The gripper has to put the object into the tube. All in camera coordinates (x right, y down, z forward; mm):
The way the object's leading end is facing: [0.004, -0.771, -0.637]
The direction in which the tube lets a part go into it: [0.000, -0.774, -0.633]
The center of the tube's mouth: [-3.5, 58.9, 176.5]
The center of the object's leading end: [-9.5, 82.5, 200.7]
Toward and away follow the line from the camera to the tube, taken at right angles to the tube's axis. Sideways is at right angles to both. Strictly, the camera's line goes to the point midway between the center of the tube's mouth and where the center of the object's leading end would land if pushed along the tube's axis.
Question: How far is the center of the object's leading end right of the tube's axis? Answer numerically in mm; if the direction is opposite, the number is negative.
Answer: -5.7

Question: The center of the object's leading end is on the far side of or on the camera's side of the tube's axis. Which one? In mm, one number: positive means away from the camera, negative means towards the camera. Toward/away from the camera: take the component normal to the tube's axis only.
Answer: 4.2

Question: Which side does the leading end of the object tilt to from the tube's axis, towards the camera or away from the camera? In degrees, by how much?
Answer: 0 degrees
